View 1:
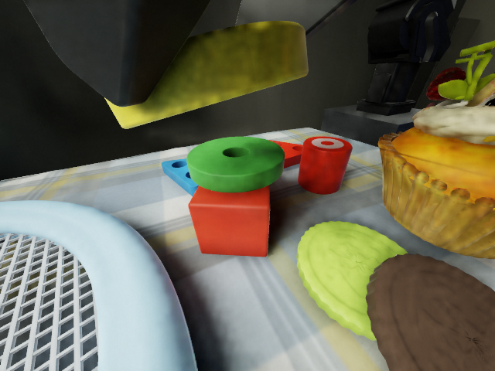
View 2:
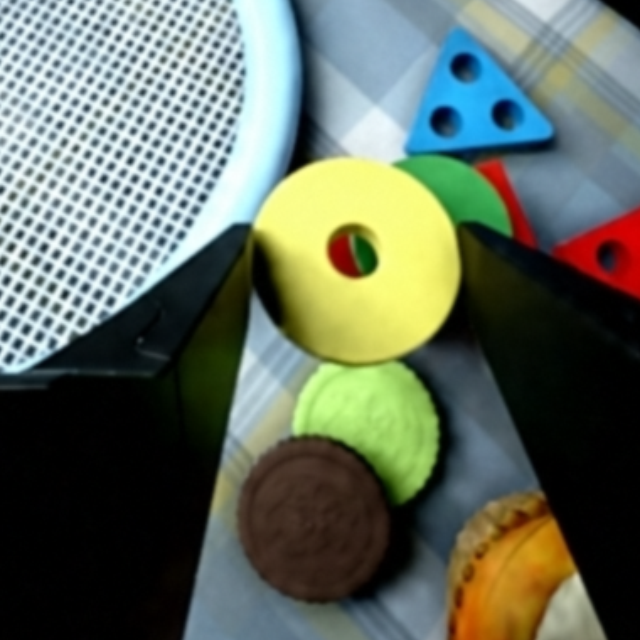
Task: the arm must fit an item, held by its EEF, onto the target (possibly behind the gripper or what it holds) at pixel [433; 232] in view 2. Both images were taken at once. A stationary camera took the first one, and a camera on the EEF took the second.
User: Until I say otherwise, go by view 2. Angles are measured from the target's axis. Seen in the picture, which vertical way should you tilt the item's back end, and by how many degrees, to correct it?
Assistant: Down, 14°

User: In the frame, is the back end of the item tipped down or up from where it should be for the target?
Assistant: up

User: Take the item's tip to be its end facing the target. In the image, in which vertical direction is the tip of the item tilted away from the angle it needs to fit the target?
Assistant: Down

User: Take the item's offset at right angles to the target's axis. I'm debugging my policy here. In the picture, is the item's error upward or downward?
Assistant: Downward

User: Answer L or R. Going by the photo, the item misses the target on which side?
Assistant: L

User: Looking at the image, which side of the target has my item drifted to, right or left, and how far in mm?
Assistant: Left, 25.3 mm
